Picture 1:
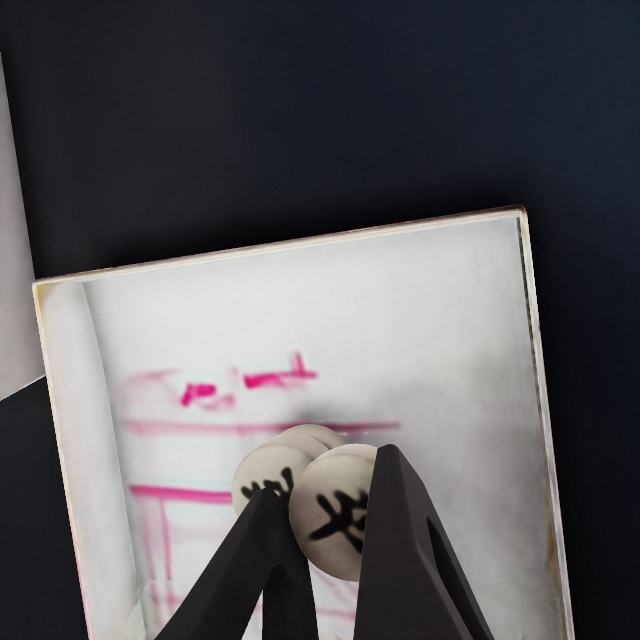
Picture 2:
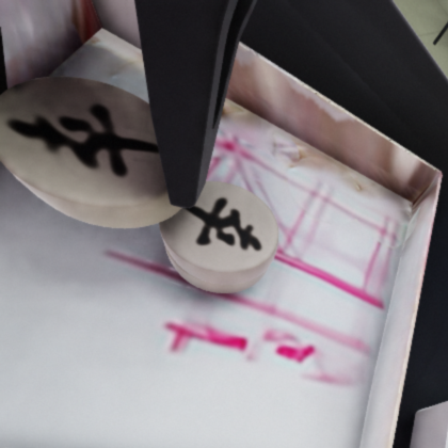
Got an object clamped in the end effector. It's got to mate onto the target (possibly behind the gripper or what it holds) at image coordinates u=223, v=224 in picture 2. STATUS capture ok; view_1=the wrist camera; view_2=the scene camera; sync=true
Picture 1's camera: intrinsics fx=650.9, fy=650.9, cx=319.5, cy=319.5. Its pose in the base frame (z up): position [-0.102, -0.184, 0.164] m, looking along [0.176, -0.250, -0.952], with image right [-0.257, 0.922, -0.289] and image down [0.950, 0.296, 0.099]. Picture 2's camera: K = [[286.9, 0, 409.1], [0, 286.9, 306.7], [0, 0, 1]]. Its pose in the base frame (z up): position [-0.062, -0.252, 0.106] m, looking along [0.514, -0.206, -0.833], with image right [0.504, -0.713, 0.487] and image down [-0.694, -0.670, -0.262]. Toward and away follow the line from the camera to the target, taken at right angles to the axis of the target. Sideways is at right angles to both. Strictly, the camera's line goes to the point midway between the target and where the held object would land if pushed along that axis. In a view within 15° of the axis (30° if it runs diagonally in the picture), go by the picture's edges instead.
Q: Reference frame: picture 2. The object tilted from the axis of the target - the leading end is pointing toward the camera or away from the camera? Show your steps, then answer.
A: If it were straight, the object would be seen about 37° from end-on
It's seen about 33° from end-on
Its rear end leans 37 - 33 = 4° toward the camera, so its leading end points away from the camera
Answer: away

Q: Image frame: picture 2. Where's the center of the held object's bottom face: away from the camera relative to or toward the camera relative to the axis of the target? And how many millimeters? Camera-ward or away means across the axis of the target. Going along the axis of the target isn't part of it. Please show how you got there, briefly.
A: Picture 2: leading end at [117, 172], target at [223, 224]
Picture 1: leading end at [361, 502], target at [281, 499]
Let g be the gap along the axis, d the offset away from picture 2's camera, and s the offset to the right in picture 2
s ≈ -16.7 mm
In picture 2 it looks 9.6 mm out along the axis: 0.48 g + 0.86 d + 0.17 s = 9.6
In picture 1 it looks 12.8 mm across the axis (right is positive): 1.0 d - 0.07 s = 12.8
Solving: g = 5.1 mm, d = 11.6 mm
Answer: away, 11.6 mm
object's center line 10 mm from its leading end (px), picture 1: [348, 518]
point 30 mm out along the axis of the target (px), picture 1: [226, 556]
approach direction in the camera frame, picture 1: [0.29, -0.10, 0.95]
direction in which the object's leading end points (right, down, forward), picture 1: [0.31, -0.04, 0.95]
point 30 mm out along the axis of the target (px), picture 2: [214, 137]
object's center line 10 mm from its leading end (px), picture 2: [97, 141]
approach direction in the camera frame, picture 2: [-0.49, 0.26, 0.83]
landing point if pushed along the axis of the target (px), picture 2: [124, 186]
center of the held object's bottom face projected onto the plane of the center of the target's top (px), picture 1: [366, 495]
